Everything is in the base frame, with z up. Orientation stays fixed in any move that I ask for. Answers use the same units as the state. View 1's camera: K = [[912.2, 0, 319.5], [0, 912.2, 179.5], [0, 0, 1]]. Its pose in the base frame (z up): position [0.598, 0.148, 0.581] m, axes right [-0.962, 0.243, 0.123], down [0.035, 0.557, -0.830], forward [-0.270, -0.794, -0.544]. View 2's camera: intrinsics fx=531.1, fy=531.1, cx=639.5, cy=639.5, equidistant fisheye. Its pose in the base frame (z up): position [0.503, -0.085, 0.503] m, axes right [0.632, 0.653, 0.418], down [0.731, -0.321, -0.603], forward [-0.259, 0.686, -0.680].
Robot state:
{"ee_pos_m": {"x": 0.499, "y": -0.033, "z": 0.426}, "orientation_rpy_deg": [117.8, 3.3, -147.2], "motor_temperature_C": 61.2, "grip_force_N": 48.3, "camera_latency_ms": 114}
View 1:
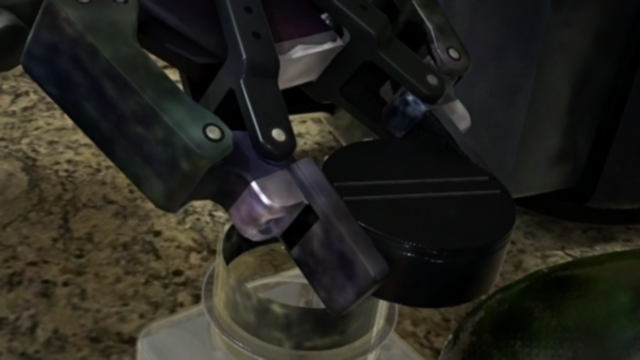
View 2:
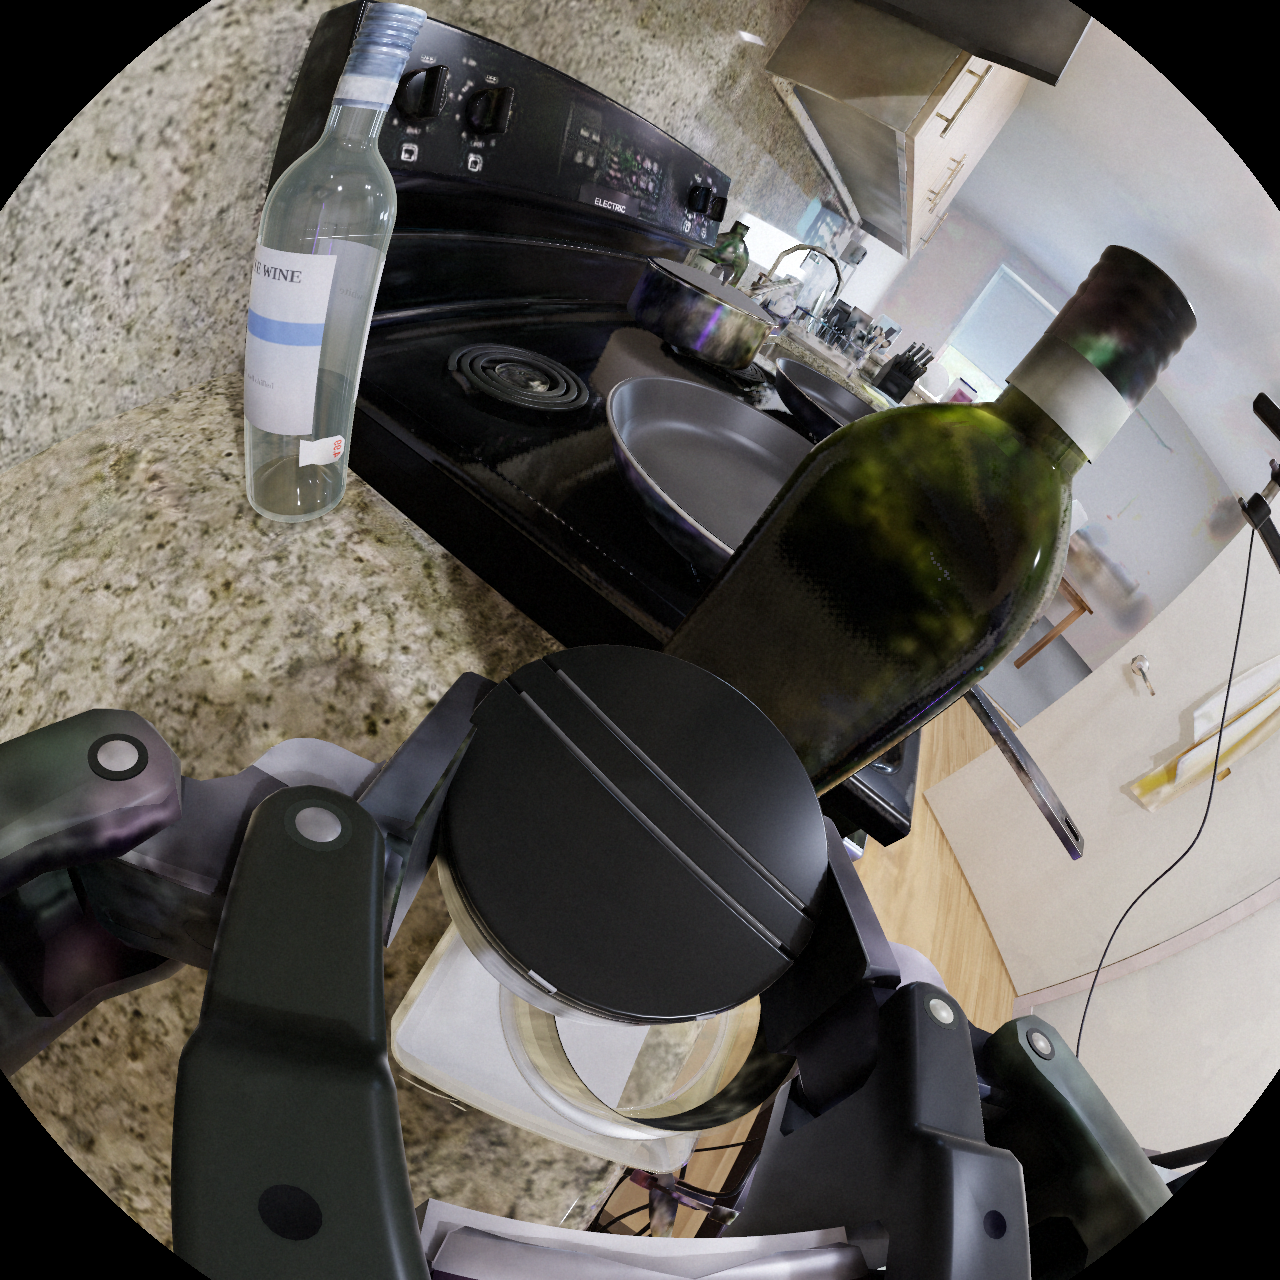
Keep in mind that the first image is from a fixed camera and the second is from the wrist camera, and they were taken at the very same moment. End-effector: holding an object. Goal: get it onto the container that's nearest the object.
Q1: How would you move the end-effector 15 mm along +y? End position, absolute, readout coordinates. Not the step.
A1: {"x": 0.499, "y": -0.018, "z": 0.426}
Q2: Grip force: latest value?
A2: 48.3 N
